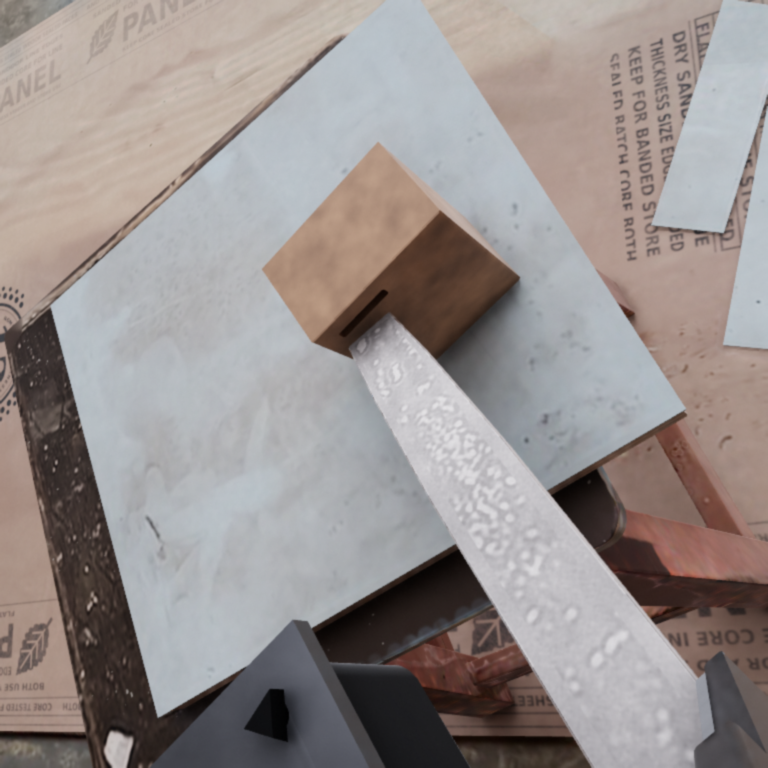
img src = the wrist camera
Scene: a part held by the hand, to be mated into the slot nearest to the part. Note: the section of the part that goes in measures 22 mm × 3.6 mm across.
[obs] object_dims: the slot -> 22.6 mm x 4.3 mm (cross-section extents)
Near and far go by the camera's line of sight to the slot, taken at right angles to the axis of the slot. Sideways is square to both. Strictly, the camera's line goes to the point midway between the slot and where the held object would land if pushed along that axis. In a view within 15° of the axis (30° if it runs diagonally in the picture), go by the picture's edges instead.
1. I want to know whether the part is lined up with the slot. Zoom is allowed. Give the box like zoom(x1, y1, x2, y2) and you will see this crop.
zoom(260, 230, 510, 480)
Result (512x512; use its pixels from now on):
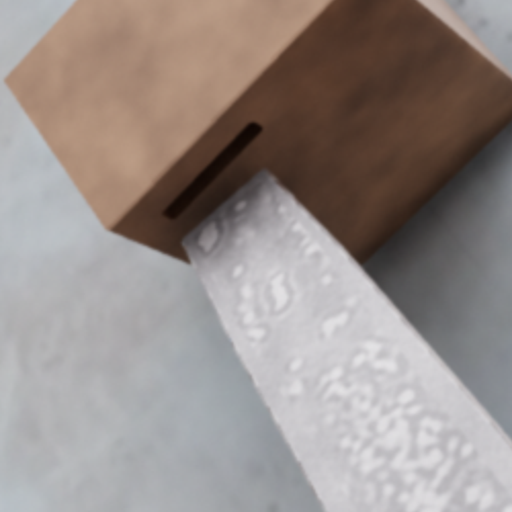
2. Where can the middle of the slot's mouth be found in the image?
(212, 171)
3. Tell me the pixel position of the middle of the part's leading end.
(227, 209)
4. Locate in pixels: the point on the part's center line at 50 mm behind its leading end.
(343, 372)
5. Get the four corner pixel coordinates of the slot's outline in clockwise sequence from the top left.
(251, 120), (264, 128), (173, 220), (160, 214)
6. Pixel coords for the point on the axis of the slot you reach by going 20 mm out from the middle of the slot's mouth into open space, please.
(273, 253)
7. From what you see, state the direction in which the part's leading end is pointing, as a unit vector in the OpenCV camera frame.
[-0.36, -0.54, 0.76]
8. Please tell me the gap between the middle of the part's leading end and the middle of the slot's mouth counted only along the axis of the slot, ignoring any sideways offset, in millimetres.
3 mm
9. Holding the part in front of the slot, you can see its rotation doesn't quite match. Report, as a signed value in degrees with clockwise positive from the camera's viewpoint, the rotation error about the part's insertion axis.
+9.4 degrees
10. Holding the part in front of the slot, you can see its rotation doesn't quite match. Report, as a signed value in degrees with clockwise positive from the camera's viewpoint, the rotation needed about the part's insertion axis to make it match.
-9.4 degrees
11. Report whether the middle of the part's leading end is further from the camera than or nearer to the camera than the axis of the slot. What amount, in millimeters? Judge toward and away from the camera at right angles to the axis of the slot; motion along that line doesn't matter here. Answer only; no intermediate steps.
further, 7 mm
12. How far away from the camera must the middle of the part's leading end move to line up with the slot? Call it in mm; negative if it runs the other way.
-7
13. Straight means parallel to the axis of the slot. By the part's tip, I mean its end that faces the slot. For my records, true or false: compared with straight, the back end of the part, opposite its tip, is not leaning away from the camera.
True
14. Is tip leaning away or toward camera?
away
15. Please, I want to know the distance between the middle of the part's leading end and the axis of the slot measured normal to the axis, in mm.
7 mm
